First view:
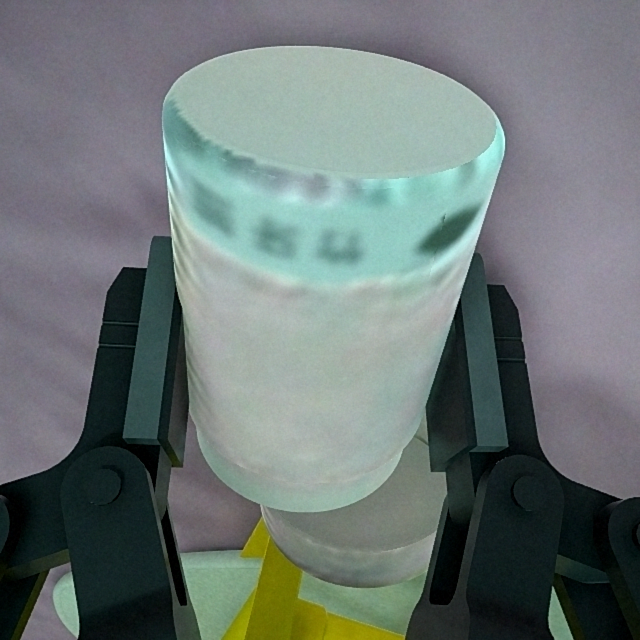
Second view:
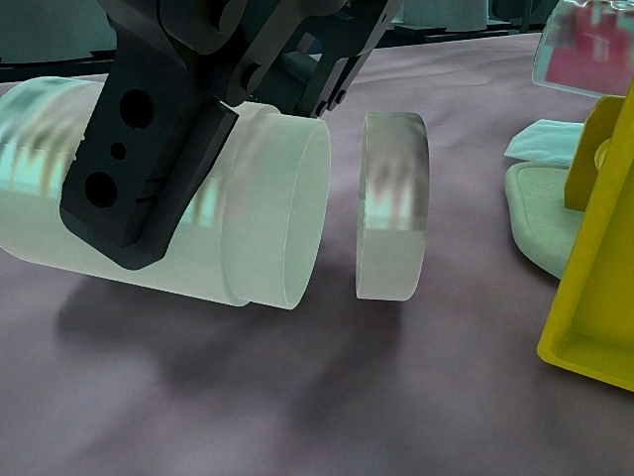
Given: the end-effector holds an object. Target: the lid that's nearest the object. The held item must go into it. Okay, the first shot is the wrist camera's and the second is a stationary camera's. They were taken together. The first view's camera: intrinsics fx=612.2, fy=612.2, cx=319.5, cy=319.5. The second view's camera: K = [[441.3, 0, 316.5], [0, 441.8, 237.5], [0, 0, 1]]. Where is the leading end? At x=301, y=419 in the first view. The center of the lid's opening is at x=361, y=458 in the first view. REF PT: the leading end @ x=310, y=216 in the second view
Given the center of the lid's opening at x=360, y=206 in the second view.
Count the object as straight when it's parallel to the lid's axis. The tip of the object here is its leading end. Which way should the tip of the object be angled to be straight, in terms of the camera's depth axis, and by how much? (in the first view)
Toward the camera, 6°
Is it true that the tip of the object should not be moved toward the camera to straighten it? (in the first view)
No
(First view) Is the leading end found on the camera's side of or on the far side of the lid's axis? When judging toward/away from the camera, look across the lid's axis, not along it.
Far side
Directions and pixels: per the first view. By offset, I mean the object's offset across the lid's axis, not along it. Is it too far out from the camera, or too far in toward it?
Too far out from the camera, 0.8 mm.
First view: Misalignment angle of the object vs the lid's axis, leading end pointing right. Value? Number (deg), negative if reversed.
-8
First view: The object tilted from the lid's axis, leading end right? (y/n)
No
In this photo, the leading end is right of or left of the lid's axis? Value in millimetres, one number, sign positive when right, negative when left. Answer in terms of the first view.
-13.2
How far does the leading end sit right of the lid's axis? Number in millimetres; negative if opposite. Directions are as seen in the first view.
-13.2
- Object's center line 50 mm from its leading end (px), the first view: x=322, y=232
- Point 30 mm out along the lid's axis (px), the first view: x=360, y=360
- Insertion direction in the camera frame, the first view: [0.04, 0.81, 0.59]
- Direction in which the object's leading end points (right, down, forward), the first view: [-0.09, 0.75, 0.66]
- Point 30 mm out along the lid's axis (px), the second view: x=252, y=201
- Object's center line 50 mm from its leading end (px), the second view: x=127, y=184
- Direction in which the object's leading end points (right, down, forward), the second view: [0.97, 0.18, -0.16]
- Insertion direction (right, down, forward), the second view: [1.00, 0.05, -0.06]
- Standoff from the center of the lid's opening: 12.8 mm
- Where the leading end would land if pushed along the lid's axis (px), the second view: x=362, y=218
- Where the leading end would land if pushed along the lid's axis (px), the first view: x=305, y=458
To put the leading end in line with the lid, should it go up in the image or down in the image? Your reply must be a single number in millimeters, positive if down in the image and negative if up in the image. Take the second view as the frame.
-3.2
